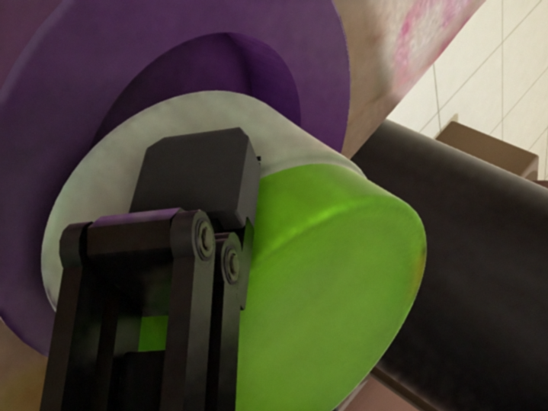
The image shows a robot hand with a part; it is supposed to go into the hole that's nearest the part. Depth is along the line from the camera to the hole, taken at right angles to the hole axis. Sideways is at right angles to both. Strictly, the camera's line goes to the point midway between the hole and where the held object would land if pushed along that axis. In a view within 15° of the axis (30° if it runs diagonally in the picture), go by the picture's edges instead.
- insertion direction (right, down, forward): [-0.72, -0.43, 0.55]
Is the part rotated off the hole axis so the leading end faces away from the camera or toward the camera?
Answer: away
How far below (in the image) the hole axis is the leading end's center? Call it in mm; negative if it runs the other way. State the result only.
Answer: +12.5
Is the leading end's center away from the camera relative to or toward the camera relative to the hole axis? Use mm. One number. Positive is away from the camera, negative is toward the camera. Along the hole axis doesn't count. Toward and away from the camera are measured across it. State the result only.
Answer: -5.5
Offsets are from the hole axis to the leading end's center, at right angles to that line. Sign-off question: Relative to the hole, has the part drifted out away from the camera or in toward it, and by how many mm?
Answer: In toward the camera, 5.5 mm
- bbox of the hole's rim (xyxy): [78, 32, 300, 297]
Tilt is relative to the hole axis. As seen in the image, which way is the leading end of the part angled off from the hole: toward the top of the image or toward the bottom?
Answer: top
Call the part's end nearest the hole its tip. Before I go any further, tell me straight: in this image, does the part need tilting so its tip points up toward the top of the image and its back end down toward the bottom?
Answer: No
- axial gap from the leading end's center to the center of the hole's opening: 5.0 mm
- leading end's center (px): x=175, y=217
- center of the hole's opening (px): x=204, y=173
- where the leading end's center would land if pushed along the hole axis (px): x=162, y=208
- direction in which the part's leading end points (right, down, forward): [-0.62, -0.53, 0.58]
